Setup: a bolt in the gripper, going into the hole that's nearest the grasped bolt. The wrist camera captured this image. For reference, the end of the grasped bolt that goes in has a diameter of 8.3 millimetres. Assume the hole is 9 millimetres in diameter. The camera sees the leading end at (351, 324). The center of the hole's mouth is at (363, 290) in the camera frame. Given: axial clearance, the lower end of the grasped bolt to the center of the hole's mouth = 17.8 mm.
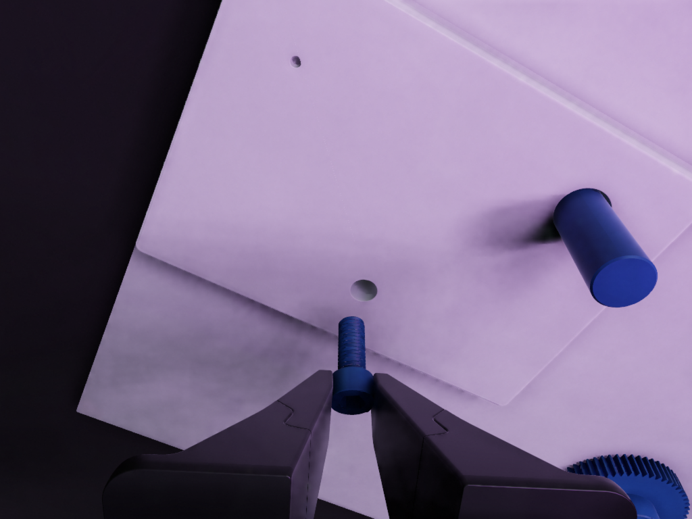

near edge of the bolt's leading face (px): (352, 316)
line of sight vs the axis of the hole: 36°
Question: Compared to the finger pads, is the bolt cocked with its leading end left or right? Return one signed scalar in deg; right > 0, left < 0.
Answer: -1
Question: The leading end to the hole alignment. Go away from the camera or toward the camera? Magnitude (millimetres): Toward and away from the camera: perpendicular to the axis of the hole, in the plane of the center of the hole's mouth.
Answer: toward, 0.4 mm
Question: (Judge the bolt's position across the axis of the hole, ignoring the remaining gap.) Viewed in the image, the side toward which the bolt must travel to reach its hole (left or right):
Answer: Right
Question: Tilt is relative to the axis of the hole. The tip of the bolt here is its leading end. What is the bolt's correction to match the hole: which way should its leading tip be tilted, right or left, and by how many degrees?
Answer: Right, 4 degrees
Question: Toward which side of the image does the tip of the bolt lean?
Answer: Left
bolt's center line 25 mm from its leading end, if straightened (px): (347, 383)
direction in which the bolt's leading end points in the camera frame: [-0.01, -0.69, 0.73]
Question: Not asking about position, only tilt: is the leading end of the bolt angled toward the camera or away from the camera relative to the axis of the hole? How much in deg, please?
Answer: toward, 10°
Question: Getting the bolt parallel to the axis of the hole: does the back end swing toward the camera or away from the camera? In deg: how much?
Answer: toward, 10°
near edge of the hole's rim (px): (364, 280)
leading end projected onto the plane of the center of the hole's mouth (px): (354, 291)
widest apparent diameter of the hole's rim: 26 px
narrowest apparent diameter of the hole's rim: 21 px
